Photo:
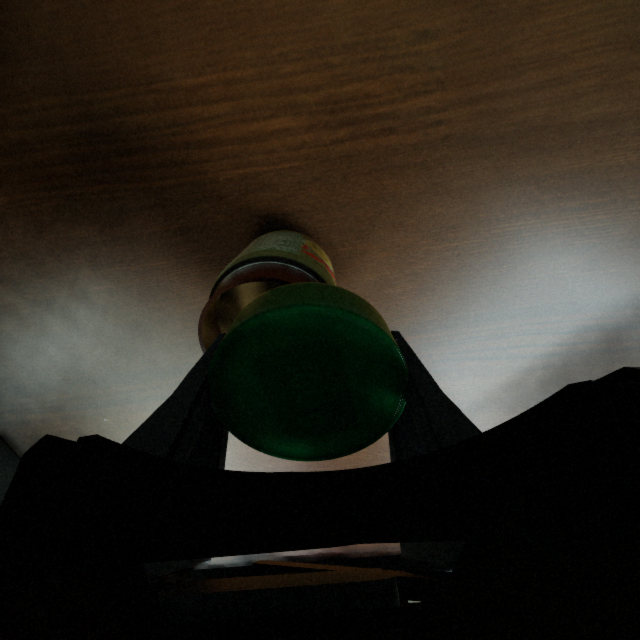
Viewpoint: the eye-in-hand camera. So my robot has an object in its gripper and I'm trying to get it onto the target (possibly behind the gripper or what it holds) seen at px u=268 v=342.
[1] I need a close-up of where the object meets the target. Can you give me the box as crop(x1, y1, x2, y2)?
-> crop(120, 140, 510, 530)
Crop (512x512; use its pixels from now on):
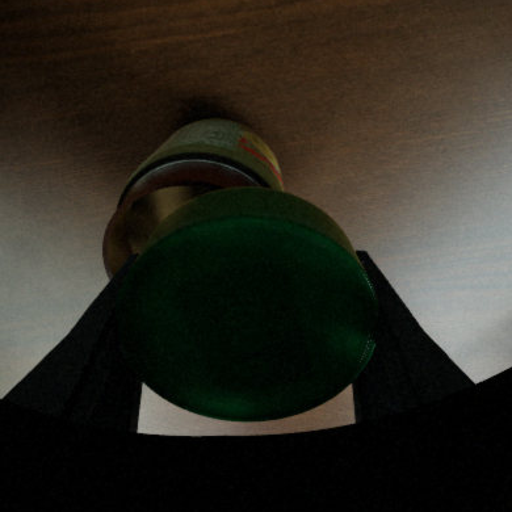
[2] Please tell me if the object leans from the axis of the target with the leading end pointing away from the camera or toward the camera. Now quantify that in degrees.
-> 2° away
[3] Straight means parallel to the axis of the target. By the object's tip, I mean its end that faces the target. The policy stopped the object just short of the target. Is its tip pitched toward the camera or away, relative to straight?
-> Its tip is pitched away from the camera.
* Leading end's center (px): (249, 290)
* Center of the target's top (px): (194, 265)
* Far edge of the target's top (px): (186, 332)
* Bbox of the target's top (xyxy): [102, 180, 284, 333]
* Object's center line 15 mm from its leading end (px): (248, 323)
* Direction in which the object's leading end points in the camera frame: [-0.01, -0.46, 0.89]
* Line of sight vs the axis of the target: 35°
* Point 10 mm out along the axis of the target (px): (189, 284)
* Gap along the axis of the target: 11.1 mm
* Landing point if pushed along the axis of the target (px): (250, 269)
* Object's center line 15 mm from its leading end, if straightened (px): (247, 324)
